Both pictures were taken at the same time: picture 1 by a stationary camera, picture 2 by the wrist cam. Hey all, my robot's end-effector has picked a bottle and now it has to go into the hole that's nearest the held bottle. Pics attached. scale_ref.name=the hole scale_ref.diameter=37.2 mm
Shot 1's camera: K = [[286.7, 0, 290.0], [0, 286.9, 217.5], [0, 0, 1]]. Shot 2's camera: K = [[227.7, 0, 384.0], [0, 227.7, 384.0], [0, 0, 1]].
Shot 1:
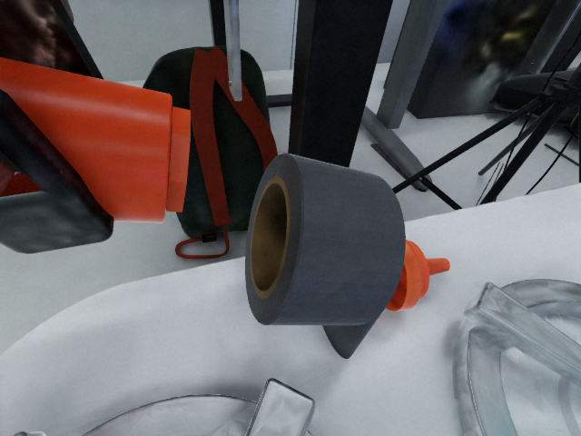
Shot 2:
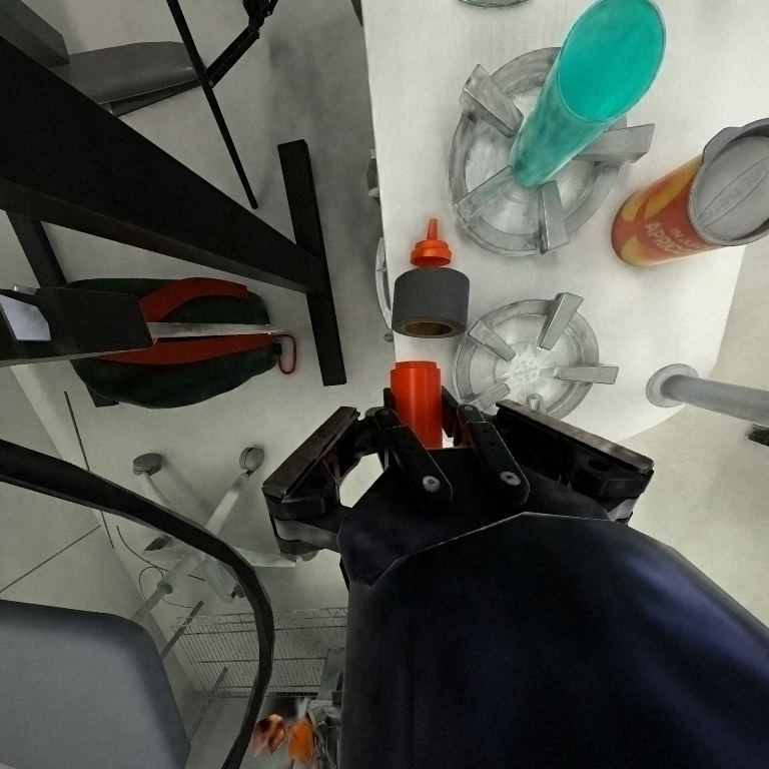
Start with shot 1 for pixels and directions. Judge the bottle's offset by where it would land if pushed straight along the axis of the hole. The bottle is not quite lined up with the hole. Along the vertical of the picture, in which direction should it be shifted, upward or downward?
Downward
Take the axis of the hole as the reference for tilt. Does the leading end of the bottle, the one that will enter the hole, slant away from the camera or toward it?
away
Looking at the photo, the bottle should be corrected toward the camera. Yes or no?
No
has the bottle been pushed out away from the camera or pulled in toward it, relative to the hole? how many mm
pulled in toward the camera, 5 mm
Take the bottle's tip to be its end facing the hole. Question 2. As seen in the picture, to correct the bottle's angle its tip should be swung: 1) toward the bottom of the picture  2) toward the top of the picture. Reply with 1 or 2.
1
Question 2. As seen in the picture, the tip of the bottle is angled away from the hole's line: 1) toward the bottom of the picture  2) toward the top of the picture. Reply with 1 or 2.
2
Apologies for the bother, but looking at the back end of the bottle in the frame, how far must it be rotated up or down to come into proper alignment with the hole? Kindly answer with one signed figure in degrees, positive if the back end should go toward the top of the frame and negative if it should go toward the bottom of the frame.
+4°
